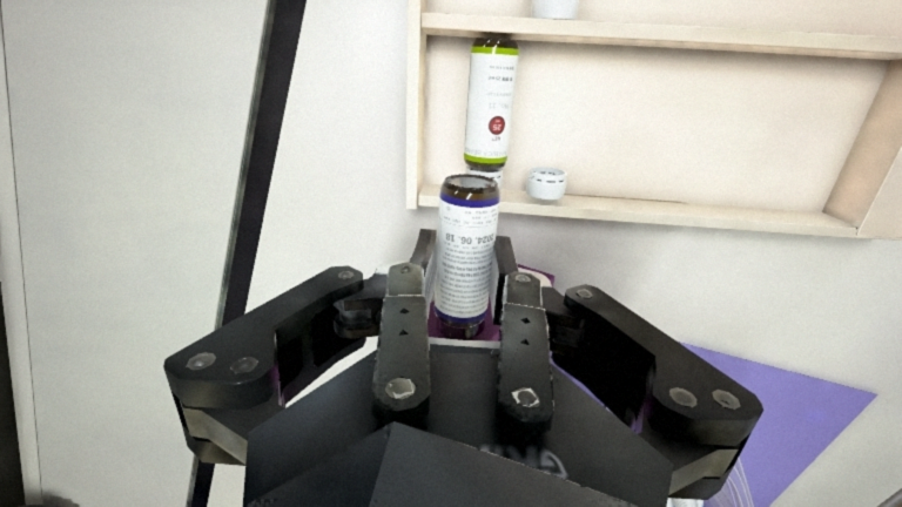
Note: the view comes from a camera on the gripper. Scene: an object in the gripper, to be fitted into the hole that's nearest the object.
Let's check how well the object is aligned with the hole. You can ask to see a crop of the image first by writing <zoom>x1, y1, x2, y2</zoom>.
<zoom>350, 110, 650, 410</zoom>
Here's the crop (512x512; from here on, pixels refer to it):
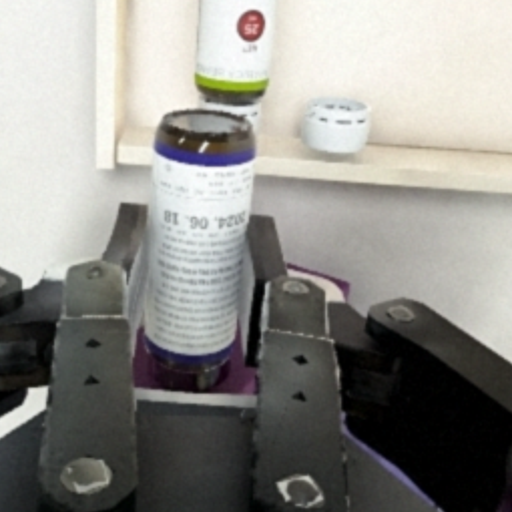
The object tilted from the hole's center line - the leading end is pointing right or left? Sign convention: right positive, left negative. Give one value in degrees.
-0.9
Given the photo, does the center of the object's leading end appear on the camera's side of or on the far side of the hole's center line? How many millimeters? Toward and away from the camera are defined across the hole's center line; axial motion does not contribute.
8.9 mm to the camera's side
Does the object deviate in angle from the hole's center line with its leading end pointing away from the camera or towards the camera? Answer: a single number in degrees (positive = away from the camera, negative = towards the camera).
0.3
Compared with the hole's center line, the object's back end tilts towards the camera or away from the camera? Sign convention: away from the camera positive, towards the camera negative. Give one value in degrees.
-0.3
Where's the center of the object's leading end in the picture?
(186, 371)
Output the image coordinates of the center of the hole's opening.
(187, 363)
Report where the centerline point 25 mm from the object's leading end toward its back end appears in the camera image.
(192, 291)
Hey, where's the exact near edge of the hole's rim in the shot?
(186, 390)
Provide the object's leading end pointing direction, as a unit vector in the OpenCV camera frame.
[-0.06, 0.90, 0.44]
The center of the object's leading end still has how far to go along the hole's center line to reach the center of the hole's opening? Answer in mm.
3.7 mm
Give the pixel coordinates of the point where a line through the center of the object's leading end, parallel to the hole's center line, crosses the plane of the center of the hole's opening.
(185, 382)
